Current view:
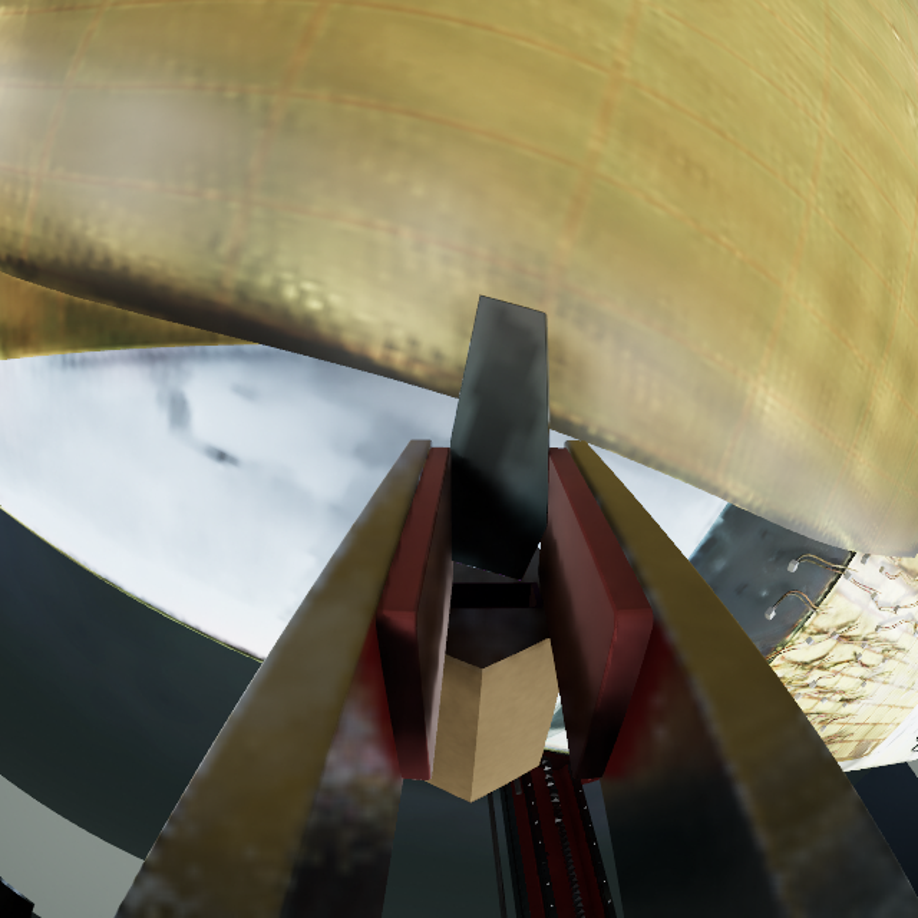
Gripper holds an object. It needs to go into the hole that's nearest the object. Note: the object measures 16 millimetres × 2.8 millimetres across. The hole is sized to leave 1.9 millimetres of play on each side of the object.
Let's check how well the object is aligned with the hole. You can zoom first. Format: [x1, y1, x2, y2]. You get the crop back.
[200, 160, 700, 660]
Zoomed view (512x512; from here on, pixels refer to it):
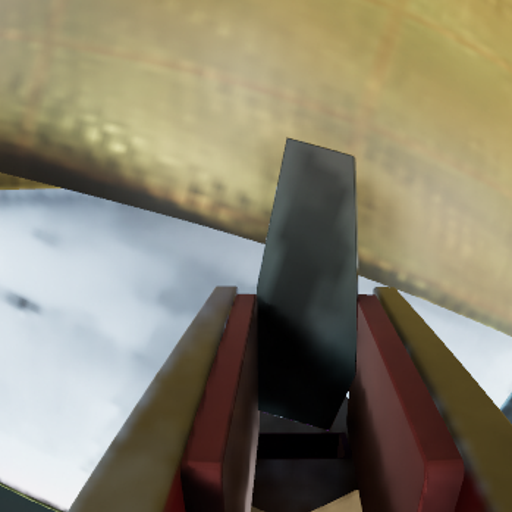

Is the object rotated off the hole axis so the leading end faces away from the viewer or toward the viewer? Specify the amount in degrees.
Toward, 12 degrees

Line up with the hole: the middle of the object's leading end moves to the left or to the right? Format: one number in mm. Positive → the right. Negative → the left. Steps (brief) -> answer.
Leading end at [302, 424], hole at [283, 445]
Gap along the axis ≈ 4.5 mm
Pushed straight in, it lands at [300, 447]
Its miss has a component of 17.7 px to the right
Scale that way ≈ 6.14 px/mm
Offset = 17.7 / 6.14 = 2.9 mm
Final answer: -2.9

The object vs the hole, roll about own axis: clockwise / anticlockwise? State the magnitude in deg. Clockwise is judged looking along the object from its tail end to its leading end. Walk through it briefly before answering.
Across its leading end, its midline runs from [272, 420] to [333, 428]
Matched to the hole, that would run from [271, 424] to [333, 424]
So it's rolled about 18° clockwise
Final answer: Clockwise, 18 degrees

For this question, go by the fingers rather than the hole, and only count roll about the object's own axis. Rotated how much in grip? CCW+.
-14°

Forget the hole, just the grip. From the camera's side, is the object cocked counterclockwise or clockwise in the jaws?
clockwise
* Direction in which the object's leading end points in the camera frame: [-0.03, 0.99, 0.15]
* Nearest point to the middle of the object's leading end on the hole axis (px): [284, 423]
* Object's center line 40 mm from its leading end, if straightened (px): [318, 159]
